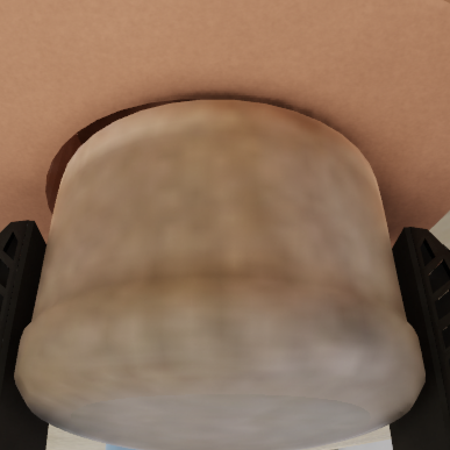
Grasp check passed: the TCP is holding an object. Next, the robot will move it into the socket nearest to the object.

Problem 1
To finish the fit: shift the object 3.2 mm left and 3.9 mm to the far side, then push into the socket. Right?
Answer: Yes. It's already straight, so go ahead.

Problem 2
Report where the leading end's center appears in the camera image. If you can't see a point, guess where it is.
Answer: [219, 215]

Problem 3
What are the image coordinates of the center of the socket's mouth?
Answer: [203, 217]

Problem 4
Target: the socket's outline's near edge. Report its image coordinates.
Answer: [204, 99]

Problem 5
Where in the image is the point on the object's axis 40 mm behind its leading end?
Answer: [220, 410]

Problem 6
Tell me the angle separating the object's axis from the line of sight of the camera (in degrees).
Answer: 54°

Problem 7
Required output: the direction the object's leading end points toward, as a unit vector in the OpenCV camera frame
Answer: [-0.04, -0.70, 0.72]

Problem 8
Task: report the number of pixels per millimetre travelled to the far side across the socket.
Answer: 2.7

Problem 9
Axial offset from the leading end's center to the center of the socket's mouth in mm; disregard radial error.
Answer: 2.1 mm

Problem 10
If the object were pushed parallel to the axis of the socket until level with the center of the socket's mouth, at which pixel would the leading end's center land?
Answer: [219, 206]

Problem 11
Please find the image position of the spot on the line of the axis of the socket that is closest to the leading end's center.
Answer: [203, 225]
